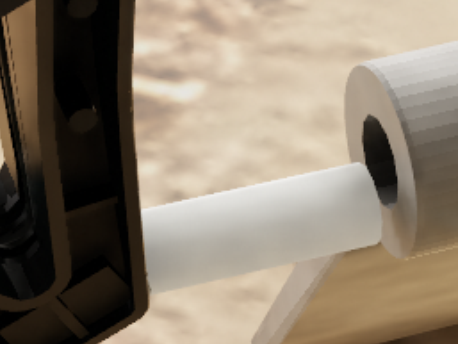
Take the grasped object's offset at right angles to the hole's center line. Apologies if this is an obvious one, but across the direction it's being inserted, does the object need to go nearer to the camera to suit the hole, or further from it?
further
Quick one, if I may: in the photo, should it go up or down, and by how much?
Up, 4 mm
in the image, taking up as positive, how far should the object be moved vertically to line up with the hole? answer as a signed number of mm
+4 mm
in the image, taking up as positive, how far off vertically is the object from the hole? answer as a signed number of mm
-4 mm
